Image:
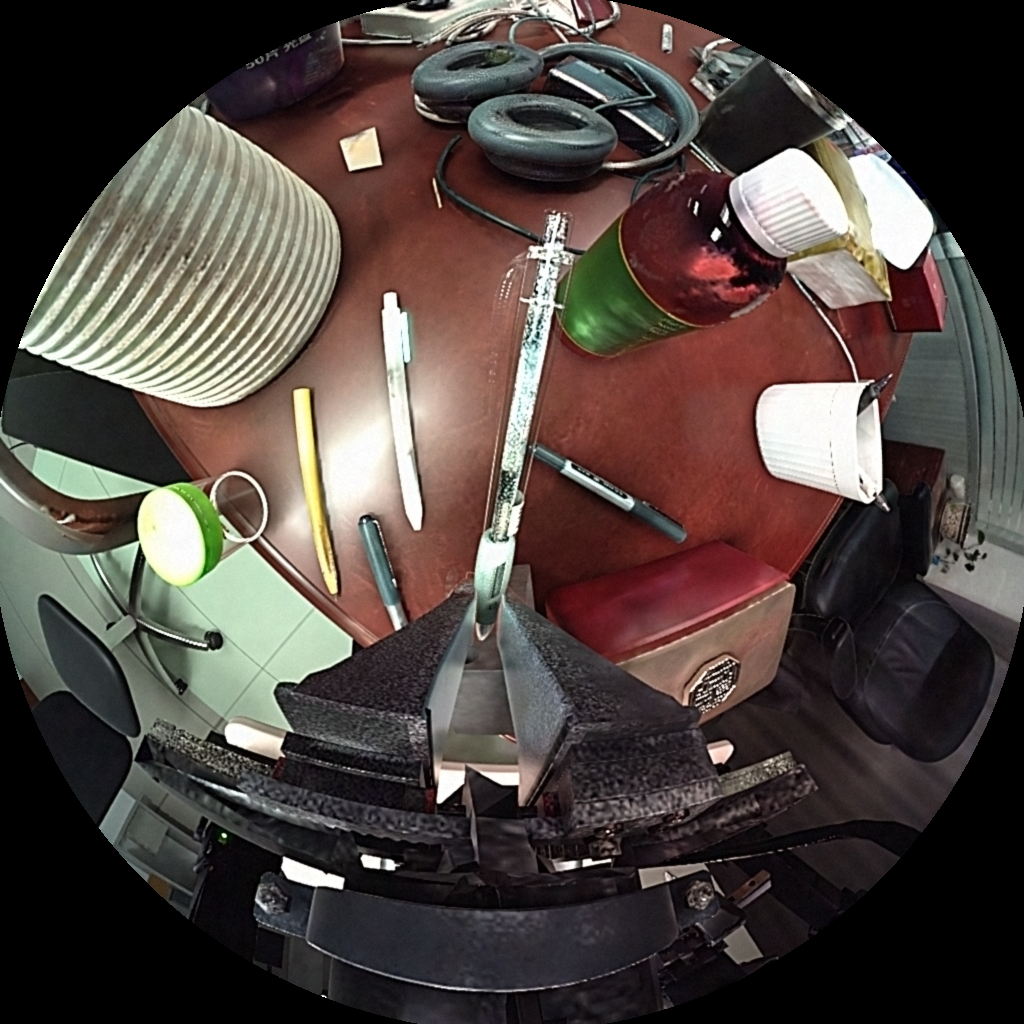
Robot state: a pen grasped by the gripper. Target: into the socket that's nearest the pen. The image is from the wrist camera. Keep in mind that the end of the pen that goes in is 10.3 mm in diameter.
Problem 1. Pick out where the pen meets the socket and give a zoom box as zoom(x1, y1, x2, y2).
zoom(410, 570, 550, 710)
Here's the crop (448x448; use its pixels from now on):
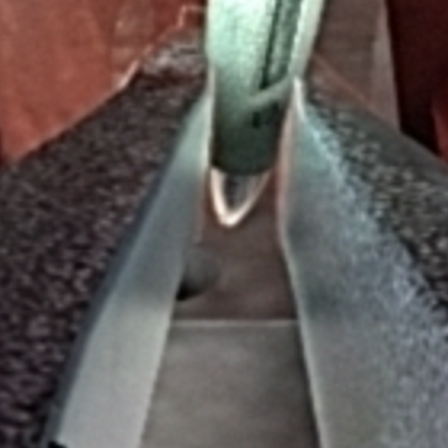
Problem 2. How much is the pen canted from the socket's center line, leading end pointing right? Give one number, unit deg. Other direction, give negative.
-10
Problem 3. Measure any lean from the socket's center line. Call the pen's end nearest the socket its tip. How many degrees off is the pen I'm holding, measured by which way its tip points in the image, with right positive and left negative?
-10°
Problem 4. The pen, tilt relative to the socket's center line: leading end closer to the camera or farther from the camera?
Farther
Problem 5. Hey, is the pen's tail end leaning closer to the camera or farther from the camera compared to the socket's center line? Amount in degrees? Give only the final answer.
Closer, 26 degrees
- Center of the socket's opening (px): (176, 273)
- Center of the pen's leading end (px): (227, 219)
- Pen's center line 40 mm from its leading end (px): (263, 11)
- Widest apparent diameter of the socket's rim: 92 px
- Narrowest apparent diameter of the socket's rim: 54 px
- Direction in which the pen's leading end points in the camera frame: [-0.16, 0.78, 0.60]
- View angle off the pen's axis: 32 degrees
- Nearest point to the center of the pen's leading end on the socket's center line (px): (165, 227)
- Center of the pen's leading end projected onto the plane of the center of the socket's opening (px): (236, 265)
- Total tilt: 27 degrees
